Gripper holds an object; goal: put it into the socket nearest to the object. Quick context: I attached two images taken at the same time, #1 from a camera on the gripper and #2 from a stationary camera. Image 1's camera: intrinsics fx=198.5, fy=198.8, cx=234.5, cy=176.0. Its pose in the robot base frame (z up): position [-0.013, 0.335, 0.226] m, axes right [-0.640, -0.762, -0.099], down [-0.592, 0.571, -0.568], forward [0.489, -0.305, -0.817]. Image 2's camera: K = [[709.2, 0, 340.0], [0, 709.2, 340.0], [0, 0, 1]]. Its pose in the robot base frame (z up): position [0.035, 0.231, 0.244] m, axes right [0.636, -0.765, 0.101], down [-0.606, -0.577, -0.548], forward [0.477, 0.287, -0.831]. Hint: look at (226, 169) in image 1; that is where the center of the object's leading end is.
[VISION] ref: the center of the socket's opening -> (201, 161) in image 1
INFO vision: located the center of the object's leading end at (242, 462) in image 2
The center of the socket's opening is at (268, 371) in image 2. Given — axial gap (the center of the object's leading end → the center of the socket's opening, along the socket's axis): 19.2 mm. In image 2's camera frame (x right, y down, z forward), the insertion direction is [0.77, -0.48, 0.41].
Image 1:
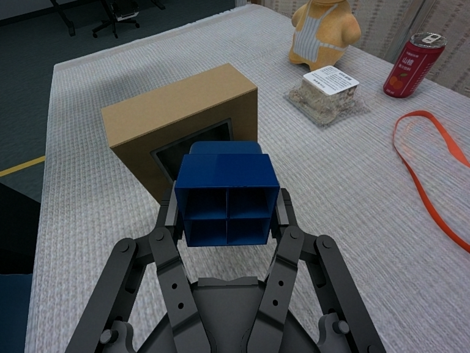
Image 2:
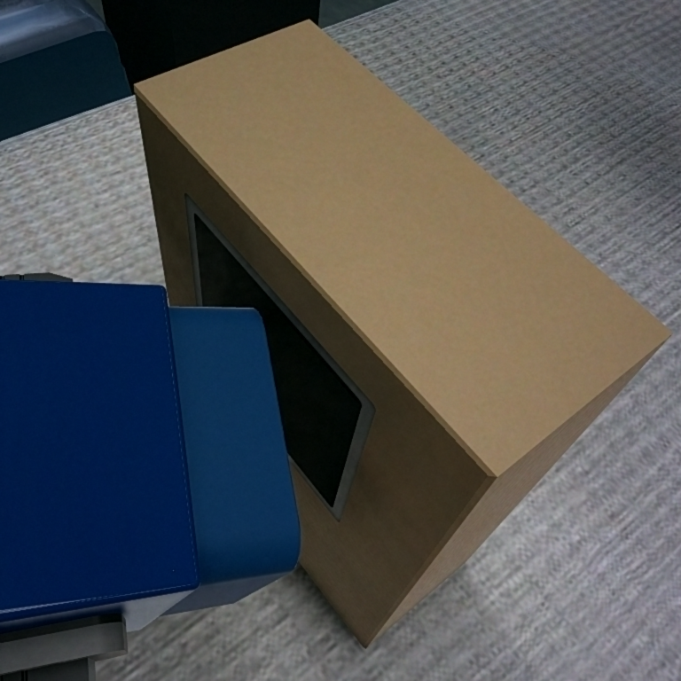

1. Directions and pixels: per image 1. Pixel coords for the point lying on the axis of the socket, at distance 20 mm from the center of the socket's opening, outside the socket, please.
(210, 176)
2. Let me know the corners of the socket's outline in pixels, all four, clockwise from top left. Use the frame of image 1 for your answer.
(155, 153), (227, 121), (234, 167), (181, 194)
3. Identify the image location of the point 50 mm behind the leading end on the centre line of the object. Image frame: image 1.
(227, 211)
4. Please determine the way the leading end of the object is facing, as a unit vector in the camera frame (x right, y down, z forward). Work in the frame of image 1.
[-0.05, -0.63, 0.78]
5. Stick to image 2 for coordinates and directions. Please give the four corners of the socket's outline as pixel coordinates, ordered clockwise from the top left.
(193, 210), (362, 402), (332, 509), (206, 351)
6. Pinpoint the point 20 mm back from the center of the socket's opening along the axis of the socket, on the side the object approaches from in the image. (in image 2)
(203, 411)
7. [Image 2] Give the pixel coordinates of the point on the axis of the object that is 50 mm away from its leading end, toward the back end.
(17, 479)
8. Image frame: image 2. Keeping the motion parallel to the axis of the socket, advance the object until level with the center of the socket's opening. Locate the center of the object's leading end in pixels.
(304, 420)
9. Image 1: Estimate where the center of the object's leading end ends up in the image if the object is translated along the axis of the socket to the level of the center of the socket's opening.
(217, 156)
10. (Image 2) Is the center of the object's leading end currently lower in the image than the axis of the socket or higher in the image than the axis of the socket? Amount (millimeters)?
lower, 16 mm
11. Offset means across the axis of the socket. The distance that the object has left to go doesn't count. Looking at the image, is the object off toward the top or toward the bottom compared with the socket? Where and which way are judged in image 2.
It's off toward the bottom of the image.
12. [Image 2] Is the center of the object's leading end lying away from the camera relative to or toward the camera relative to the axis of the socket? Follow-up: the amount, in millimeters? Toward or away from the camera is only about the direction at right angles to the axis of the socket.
toward, 4 mm
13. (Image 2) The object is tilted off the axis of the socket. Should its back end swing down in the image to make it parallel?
yes
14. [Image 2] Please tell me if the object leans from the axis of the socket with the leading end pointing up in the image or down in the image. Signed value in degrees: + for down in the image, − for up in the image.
28
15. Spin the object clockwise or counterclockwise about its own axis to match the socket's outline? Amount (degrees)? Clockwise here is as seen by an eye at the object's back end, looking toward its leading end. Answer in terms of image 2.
counterclockwise, 11°
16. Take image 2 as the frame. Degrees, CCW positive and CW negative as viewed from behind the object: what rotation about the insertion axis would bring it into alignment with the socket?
11°
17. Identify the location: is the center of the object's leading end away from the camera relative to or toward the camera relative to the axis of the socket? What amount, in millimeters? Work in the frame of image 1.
away, 5 mm
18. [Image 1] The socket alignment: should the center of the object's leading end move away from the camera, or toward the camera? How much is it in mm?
toward, 5 mm
